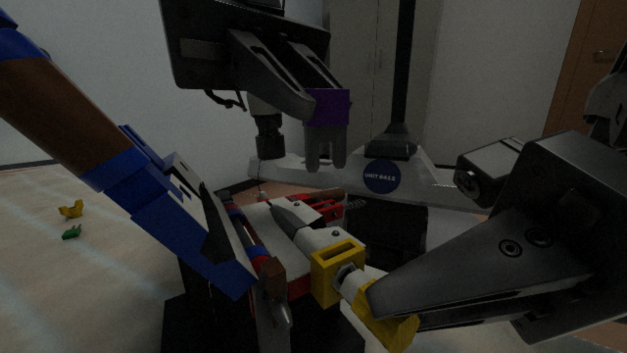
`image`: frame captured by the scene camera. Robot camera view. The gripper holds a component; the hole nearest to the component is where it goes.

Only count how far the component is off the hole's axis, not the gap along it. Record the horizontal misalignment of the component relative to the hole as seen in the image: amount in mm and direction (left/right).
7 mm left
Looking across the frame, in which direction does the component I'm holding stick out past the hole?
To the left.
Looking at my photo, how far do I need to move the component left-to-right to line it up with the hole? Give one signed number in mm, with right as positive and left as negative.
+7 mm
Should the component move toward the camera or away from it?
toward
